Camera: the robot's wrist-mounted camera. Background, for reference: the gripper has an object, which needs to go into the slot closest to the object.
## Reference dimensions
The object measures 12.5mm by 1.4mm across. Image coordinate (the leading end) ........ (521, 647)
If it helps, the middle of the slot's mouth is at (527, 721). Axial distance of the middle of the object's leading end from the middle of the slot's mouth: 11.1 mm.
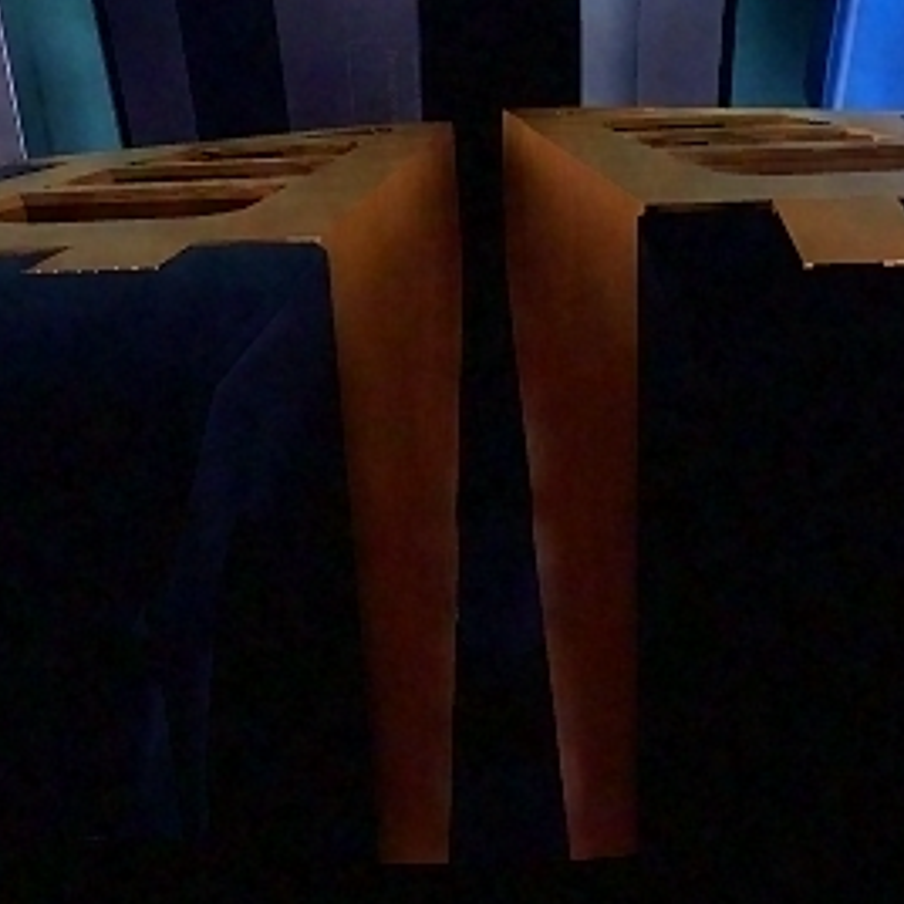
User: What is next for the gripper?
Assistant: Swing the object's rear end 27 deg toward the bottom of the picture, pivoting on its leading end. Turn it 14 deg clockwise, as seen from its rear end. Move the object 5 mm toward the bottom of the picture. Then push it straight in.
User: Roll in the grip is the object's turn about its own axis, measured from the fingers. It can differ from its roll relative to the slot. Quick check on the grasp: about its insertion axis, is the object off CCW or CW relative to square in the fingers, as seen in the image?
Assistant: CCW
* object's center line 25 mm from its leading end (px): (515, 457)
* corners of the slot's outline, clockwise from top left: (441, 688), (610, 682), (616, 756), (442, 761)
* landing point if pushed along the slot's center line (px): (521, 665)
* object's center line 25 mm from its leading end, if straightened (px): (521, 593)
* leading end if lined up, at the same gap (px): (528, 706)
